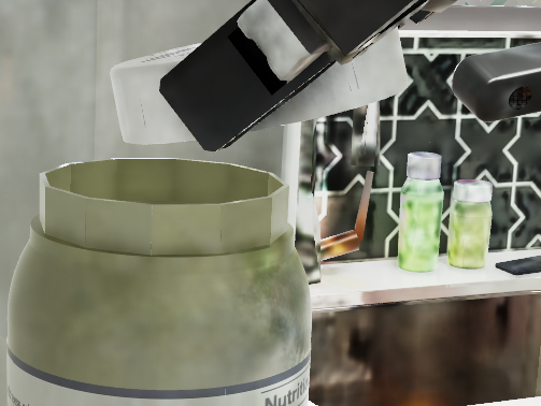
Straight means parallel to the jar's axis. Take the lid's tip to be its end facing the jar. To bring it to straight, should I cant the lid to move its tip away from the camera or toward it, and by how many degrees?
Tip away from the camera, 2°
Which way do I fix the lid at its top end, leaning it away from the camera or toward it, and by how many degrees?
Toward the camera, 2°
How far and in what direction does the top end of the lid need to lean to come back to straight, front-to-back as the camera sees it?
2° toward the camera
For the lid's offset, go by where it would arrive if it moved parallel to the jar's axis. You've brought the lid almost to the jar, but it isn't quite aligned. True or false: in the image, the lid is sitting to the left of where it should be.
False
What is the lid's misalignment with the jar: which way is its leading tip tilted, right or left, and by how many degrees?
Right, 13 degrees
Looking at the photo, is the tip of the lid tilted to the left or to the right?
To the right.
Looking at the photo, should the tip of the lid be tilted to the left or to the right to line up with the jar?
To the left.
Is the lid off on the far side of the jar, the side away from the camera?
No
